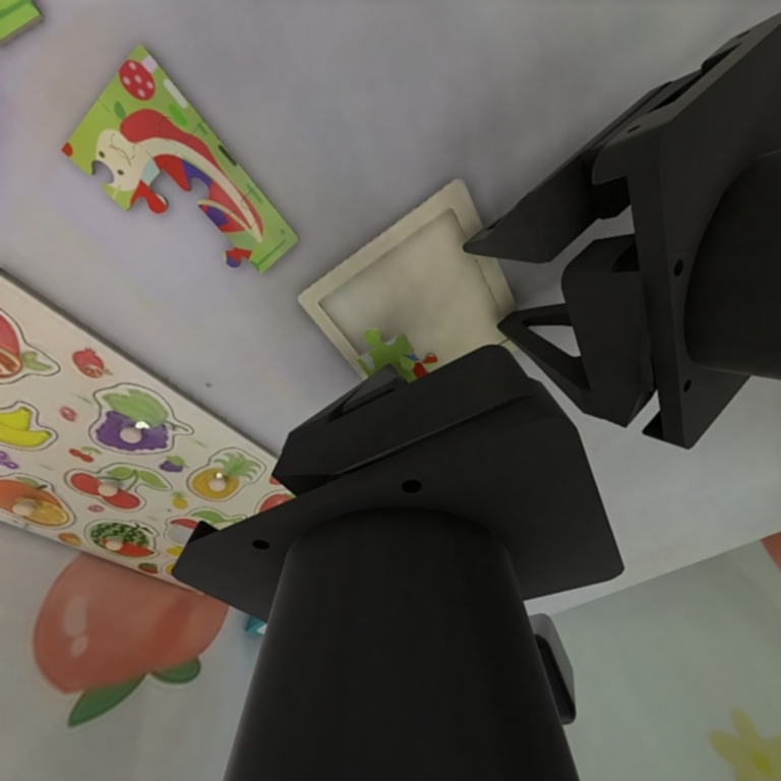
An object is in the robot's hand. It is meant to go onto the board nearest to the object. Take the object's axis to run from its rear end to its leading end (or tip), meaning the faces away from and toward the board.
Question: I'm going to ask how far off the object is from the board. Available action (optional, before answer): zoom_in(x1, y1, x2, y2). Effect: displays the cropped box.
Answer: zoom_in(150, 110, 540, 500)
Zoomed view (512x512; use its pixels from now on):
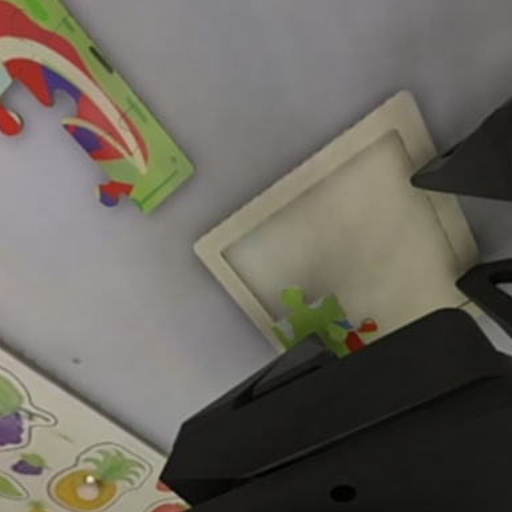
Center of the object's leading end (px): [320, 337]
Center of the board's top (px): [354, 274]
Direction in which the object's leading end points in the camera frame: [0.09, -0.49, 0.87]
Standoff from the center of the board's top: 36.0 mm
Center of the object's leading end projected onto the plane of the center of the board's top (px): [314, 303]
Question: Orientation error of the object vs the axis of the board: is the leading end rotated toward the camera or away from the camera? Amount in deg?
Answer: Away, 5 degrees
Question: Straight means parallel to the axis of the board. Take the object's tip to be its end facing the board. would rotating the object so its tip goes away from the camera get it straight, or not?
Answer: no
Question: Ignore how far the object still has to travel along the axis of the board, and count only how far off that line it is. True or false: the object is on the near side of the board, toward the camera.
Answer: False
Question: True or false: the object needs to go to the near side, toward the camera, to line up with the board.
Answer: True
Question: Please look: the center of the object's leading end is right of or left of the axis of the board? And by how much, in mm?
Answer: Left, 22.4 mm
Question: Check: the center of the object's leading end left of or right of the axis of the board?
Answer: Left
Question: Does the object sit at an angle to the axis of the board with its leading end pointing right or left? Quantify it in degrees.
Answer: Right, 8 degrees
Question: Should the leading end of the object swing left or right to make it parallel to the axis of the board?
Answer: Left
